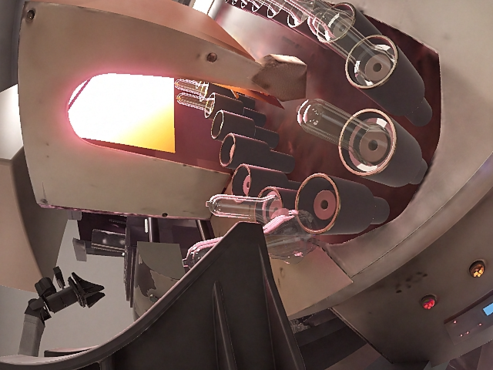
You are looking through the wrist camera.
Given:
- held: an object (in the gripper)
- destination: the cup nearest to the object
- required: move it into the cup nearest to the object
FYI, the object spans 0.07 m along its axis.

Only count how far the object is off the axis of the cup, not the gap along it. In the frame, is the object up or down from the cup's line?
It's down from the line in the frame.
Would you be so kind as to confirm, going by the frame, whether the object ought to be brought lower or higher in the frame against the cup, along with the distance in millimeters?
Higher, 17 mm
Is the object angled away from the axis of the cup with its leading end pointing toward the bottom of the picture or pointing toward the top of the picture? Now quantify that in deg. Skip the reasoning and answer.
14° up
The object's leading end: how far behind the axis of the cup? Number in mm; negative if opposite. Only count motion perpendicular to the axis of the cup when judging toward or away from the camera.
-4
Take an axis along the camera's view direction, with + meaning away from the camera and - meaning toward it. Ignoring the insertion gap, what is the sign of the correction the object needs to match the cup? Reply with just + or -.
+
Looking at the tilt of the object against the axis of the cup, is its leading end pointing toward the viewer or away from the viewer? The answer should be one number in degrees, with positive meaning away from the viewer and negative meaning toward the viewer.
-1
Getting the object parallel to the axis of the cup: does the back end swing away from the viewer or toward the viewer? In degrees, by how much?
1° toward
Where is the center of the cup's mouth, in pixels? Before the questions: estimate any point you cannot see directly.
(315, 203)
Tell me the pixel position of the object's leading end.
(303, 231)
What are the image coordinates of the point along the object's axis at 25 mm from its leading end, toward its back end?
(268, 241)
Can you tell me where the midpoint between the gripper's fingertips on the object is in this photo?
(241, 231)
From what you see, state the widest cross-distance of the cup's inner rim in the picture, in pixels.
54
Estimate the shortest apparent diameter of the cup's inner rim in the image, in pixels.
39
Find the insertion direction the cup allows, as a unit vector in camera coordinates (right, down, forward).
[0.86, 0.13, 0.49]
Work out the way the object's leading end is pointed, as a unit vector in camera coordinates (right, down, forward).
[0.87, -0.11, 0.49]
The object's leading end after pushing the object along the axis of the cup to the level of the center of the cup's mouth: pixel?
(318, 231)
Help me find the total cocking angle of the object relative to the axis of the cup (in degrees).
14
